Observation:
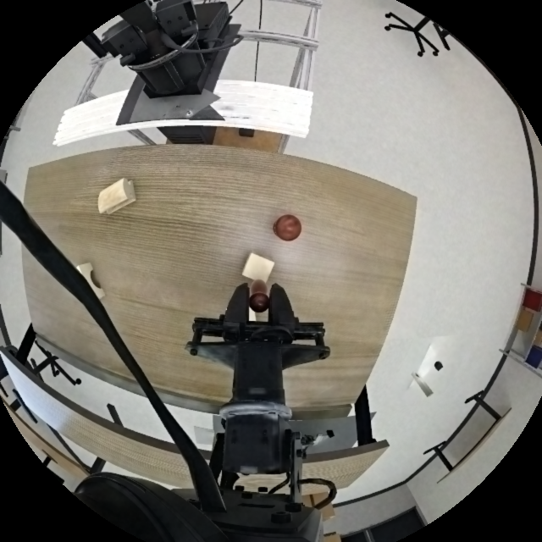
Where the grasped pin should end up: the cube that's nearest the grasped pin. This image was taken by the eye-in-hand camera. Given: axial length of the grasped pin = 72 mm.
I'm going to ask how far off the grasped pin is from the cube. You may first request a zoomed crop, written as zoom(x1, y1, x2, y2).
zoom(200, 200, 320, 320)
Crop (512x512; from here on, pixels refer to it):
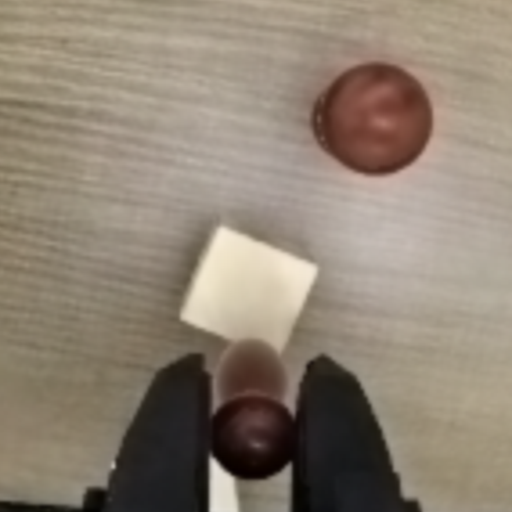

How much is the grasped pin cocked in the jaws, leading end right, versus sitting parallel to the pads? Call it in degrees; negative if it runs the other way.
-0.5

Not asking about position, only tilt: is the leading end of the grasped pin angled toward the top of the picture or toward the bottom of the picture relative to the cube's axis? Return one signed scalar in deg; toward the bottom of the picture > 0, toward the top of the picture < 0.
2.8

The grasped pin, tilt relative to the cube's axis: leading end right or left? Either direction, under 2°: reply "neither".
neither

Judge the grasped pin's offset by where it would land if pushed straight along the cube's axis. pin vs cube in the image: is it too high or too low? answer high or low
low

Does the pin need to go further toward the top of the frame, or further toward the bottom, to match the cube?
Further toward the top
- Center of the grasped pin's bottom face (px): (251, 366)
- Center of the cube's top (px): (249, 293)
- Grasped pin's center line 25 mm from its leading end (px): (251, 389)
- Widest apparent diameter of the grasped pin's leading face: 62 px
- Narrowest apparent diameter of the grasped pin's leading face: 60 px
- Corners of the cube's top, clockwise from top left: (218, 223), (320, 266), (279, 361), (178, 320)
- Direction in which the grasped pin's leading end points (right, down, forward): [-0.06, -0.15, 0.99]
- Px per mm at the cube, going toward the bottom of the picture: 3.6
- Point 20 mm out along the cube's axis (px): (250, 308)

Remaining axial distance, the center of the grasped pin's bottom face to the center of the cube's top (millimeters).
Unclear from nearly end-on: about 0 to 8 mm. A side view would settle it.
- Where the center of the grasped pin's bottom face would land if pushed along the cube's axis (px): (251, 365)
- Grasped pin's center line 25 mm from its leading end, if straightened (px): (252, 394)
